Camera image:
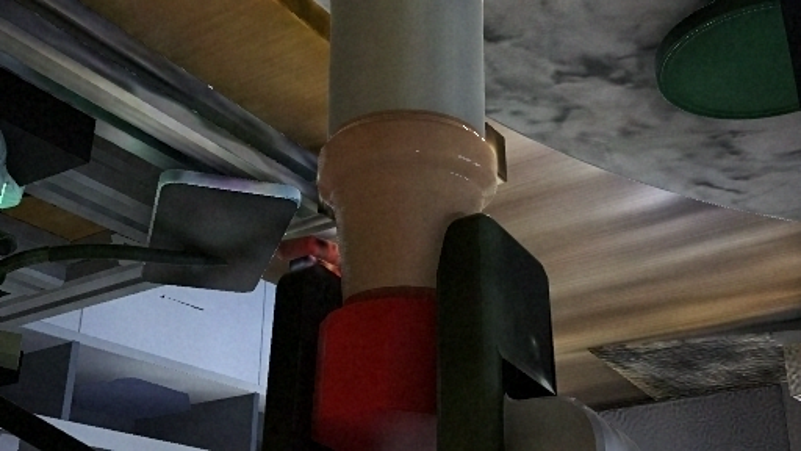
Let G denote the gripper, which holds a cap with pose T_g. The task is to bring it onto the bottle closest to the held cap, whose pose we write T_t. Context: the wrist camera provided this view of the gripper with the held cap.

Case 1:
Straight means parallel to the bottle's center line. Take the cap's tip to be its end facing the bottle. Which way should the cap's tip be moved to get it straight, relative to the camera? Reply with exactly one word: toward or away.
toward

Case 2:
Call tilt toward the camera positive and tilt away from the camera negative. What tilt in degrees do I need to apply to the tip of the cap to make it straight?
+7°

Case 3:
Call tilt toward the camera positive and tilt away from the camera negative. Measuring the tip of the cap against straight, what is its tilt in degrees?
-7°

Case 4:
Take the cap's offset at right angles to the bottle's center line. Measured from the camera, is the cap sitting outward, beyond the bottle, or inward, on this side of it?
Outward
